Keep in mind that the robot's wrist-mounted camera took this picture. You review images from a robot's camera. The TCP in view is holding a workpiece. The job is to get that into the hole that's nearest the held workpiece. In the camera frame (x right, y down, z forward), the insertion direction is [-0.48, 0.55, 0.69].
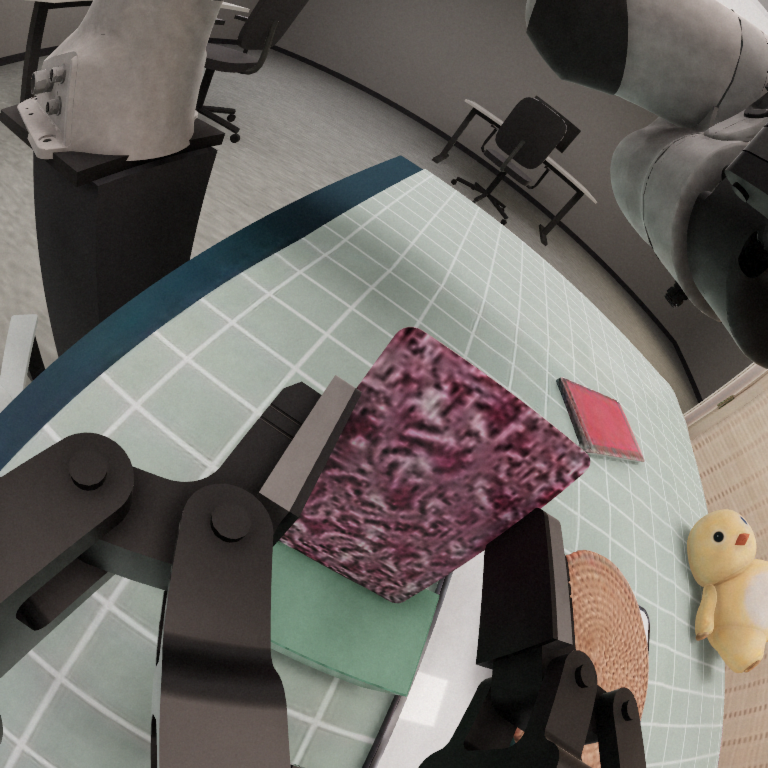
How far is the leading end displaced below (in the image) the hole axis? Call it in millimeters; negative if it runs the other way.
4.4
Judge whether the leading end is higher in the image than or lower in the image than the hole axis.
Lower
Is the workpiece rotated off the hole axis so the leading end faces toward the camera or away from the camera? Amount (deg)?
12° toward
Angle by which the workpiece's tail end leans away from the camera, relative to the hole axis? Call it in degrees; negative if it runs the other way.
12
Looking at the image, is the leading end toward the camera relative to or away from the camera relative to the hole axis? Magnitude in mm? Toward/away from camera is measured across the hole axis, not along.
0.3 mm away
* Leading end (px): [329, 569]
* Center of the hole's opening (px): [320, 559]
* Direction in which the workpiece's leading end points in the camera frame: [-0.54, 0.70, 0.47]
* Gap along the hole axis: 2.2 mm
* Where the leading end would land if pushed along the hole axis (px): [327, 570]
